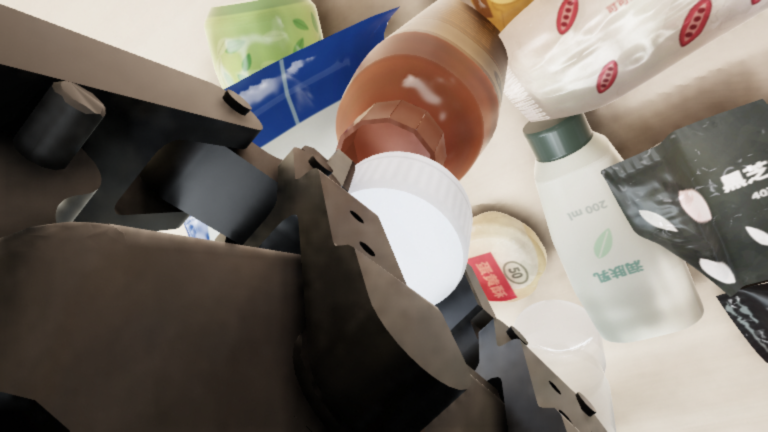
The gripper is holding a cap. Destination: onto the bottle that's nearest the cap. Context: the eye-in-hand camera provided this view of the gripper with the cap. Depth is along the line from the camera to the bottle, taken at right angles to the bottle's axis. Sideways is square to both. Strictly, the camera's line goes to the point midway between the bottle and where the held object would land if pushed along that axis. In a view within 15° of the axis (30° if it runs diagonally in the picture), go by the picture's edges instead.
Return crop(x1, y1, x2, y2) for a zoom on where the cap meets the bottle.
crop(260, 0, 550, 290)
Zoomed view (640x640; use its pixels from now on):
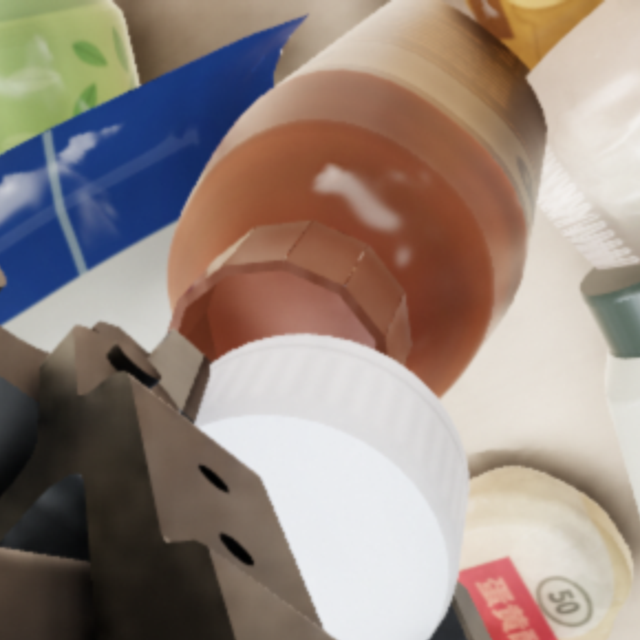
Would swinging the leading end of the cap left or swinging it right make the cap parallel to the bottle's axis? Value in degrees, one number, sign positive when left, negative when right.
-1.9
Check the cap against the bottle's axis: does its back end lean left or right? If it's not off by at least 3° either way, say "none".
none
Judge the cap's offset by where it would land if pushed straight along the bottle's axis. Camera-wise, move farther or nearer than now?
Nearer
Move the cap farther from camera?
No
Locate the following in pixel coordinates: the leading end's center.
[315, 471]
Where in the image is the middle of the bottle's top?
[274, 374]
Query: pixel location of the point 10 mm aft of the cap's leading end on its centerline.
[300, 512]
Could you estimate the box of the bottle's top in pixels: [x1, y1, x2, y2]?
[161, 260, 393, 477]
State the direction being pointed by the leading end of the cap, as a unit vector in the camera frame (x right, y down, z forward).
[0.21, -0.49, 0.84]
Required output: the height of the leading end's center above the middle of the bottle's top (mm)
15.5
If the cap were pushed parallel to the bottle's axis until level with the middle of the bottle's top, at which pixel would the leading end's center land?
[340, 416]
